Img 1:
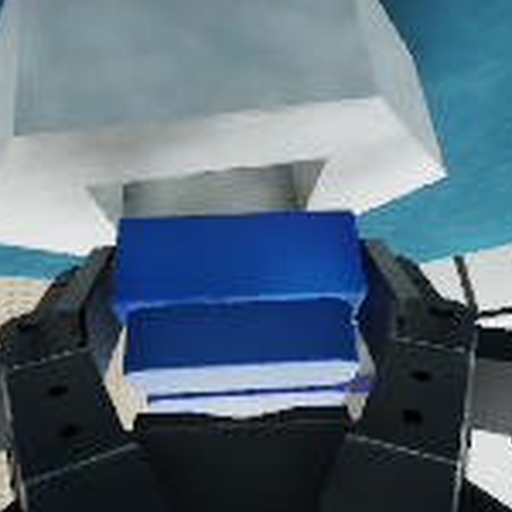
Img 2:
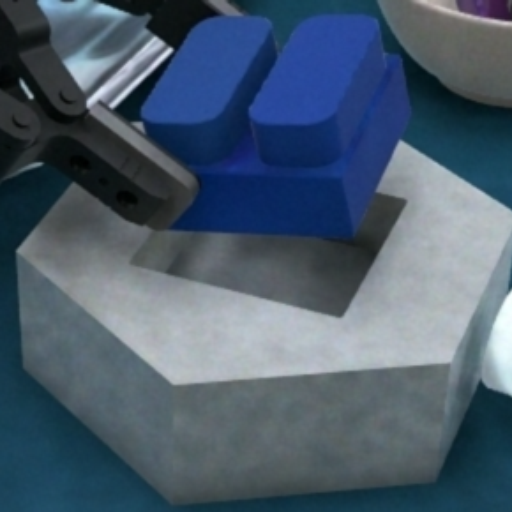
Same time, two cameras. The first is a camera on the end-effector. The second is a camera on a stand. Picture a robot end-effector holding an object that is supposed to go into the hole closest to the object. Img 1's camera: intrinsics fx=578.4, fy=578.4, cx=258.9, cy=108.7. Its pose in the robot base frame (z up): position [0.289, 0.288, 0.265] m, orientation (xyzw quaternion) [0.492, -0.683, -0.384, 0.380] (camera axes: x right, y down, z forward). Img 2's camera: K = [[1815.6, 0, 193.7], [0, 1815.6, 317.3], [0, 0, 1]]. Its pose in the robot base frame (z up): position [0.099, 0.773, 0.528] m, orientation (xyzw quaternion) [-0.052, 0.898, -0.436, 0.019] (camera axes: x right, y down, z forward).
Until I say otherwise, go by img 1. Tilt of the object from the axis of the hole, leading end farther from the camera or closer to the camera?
farther
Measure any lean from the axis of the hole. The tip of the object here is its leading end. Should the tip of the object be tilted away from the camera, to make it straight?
No
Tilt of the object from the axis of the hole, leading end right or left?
right
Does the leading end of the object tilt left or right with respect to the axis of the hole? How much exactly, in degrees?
right, 6 degrees
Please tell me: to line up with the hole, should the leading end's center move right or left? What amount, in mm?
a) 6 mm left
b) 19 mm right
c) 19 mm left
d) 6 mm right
a
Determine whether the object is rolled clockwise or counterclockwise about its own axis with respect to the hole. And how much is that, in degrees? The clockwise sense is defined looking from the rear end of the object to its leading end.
counterclockwise, 1 degree
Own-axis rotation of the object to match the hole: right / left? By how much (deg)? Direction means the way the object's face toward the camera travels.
right, 1 degree
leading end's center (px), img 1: (239, 258)
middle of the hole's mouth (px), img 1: (212, 206)
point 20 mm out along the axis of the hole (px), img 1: (219, 271)
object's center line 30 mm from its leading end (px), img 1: (242, 365)
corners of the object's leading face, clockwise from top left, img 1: (117, 215), (354, 206), (330, 290), (152, 298)
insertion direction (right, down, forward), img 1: [-0.14, -0.90, 0.42]
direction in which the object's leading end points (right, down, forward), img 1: [-0.05, -0.80, 0.60]
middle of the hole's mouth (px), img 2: (271, 231)
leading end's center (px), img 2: (284, 173)
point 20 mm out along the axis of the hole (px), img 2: (274, 174)
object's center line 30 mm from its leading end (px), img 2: (264, 87)
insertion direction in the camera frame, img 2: [-0.01, 0.79, 0.62]
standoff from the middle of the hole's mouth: 17 mm
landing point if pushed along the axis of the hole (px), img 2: (281, 220)
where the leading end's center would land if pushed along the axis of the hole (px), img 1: (232, 204)
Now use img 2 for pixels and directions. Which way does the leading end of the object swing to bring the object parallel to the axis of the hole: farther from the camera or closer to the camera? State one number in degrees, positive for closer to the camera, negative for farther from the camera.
2
